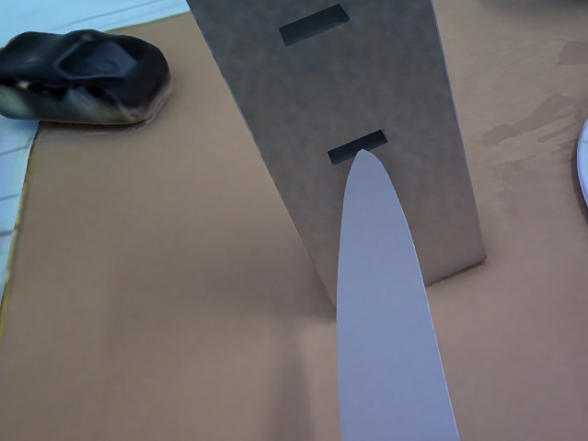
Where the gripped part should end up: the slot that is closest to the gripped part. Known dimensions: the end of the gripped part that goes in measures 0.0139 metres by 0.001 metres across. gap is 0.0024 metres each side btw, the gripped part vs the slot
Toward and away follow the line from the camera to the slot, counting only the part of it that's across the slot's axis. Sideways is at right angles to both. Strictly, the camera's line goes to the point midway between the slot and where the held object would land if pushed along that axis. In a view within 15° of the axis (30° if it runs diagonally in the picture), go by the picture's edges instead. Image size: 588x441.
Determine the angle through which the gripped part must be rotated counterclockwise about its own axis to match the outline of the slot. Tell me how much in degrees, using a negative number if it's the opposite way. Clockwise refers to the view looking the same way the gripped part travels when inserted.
-9
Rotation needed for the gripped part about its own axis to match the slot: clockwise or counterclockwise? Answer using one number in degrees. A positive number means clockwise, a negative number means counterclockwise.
9
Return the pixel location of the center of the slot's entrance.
[358, 147]
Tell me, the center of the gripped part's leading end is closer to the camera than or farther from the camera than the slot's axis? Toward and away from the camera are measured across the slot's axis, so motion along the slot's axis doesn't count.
Closer
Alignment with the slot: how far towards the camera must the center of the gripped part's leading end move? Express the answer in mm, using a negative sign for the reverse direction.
-10.0
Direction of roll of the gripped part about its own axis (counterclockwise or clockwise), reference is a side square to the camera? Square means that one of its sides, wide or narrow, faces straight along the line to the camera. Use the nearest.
Counterclockwise
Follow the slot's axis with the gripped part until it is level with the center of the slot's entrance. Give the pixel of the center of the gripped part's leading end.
[346, 122]
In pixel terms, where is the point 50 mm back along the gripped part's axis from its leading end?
[378, 275]
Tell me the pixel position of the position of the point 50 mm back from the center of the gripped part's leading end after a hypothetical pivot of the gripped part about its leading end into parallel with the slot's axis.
[424, 267]
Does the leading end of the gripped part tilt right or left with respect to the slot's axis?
Right
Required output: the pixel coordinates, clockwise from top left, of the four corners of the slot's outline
[327, 151], [384, 127], [388, 142], [332, 166]
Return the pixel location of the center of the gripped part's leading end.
[361, 150]
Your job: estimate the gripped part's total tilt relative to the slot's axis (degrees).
12°
